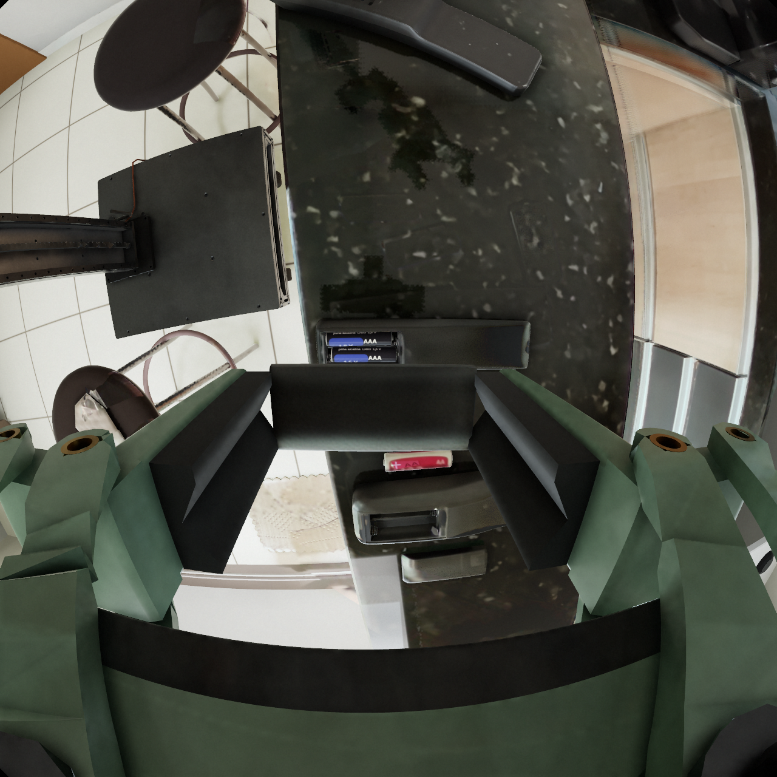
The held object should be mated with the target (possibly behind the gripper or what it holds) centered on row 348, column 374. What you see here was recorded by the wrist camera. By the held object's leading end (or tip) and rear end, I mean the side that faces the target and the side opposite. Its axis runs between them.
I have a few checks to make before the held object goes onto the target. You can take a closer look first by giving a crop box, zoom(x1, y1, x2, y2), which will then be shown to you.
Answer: zoom(240, 240, 540, 540)
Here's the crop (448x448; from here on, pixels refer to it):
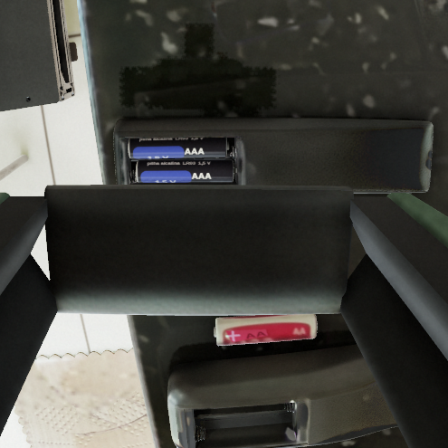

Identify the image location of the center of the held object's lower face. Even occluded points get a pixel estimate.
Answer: (198, 251)

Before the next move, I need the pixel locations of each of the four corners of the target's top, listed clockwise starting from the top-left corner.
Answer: (112, 130), (287, 129), (285, 192), (115, 194)

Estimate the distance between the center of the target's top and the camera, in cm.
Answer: 24.3 cm

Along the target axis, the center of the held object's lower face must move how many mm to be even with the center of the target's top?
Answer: Can't tell exactly from nearly end-on: about 129 to 154 mm. A look from the side would settle it.

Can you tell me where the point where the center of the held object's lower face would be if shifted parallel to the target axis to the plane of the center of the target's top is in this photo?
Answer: (197, 128)

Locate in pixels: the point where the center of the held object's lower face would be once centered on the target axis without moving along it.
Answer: (204, 324)

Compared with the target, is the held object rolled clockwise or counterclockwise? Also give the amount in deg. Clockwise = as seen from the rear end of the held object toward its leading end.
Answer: Clockwise, 1°

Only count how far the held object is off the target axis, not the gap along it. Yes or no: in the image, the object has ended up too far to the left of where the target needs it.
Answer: Yes

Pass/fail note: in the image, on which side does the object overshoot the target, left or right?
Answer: Left

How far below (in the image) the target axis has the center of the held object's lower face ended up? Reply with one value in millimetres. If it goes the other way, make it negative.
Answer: -15

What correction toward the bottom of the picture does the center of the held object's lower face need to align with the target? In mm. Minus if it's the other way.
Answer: 15

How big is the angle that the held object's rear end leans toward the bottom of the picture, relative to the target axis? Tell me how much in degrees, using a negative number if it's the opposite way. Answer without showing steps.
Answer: -1

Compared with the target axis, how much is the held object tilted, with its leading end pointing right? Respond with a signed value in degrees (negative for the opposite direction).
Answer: 0
